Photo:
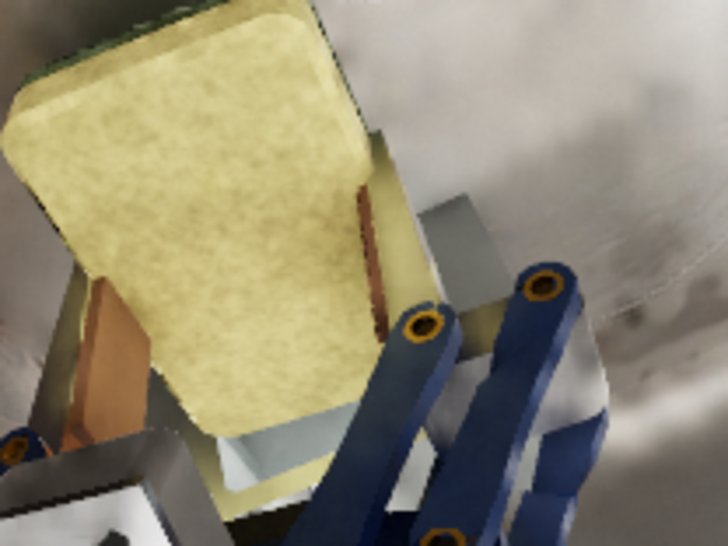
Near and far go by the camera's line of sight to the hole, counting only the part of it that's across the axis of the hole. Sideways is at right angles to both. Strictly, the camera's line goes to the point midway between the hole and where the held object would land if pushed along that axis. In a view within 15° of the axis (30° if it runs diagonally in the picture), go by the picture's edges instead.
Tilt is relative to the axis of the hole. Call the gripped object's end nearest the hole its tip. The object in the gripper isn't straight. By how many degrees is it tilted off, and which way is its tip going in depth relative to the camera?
4°, tip toward the camera
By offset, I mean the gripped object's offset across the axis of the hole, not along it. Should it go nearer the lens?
Yes
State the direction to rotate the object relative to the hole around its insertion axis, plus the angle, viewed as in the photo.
counterclockwise, 8°
